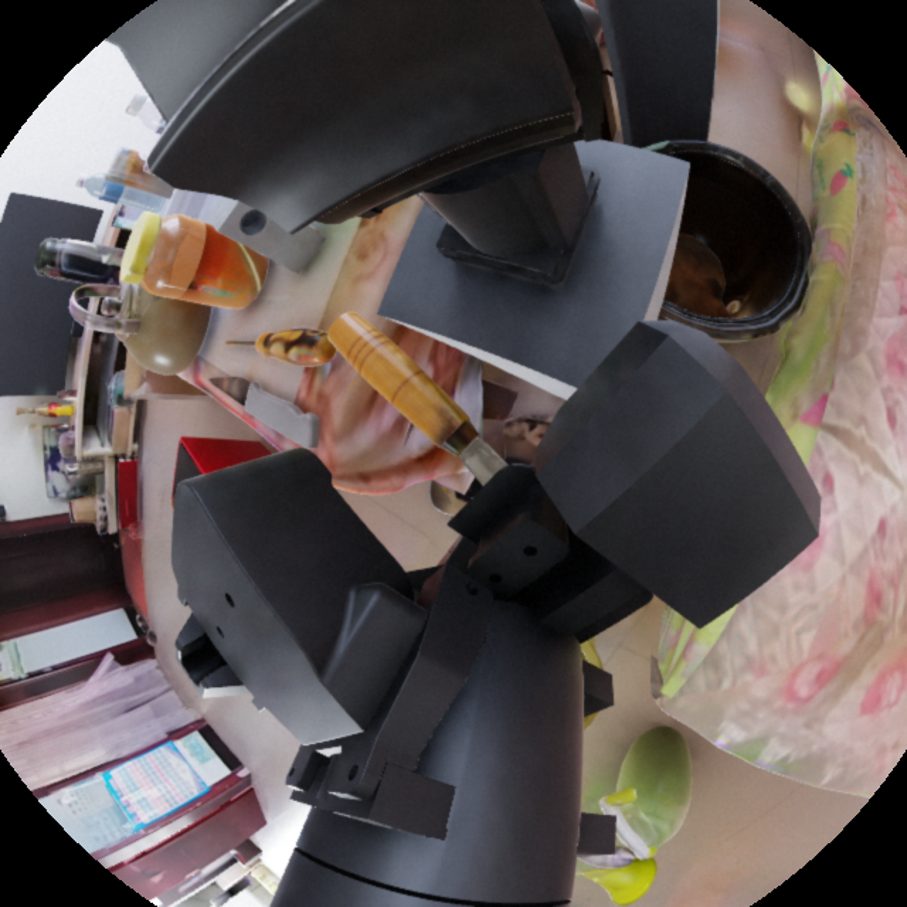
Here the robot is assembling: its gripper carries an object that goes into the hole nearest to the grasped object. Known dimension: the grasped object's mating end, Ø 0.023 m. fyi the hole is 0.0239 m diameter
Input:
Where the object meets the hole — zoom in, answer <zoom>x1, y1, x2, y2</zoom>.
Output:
<zoom>220, 160, 490, 430</zoom>
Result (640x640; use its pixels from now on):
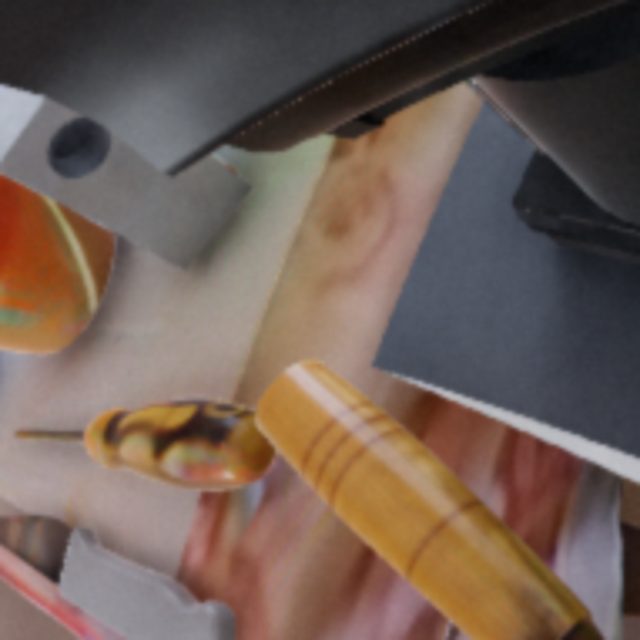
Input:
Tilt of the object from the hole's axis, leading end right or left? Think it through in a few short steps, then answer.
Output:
Leading end at [292, 397]
50 mm back along its center line: [440, 537]
If it were straight, that would be at [417, 538]
The difference has a component of 26.8 px right
At about 4.8 px/mm, that's 26.8 / 4.8 = 5.6 mm
Its back end leans asin(5.6 / 50) = 6° that way, so its leading end points left
So: left
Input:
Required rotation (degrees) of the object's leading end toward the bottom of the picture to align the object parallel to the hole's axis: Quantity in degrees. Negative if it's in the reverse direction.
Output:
8
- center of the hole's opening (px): [79, 147]
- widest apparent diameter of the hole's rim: 70 px
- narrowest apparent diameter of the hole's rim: 55 px
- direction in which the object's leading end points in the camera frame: [-0.71, -0.69, 0.11]
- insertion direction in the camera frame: [-0.64, -0.72, 0.26]
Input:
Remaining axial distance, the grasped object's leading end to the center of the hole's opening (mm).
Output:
Hard to tell at this size: probably 140 to 175 mm. A closer look would help.
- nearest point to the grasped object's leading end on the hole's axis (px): [304, 398]
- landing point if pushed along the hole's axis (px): [70, 146]
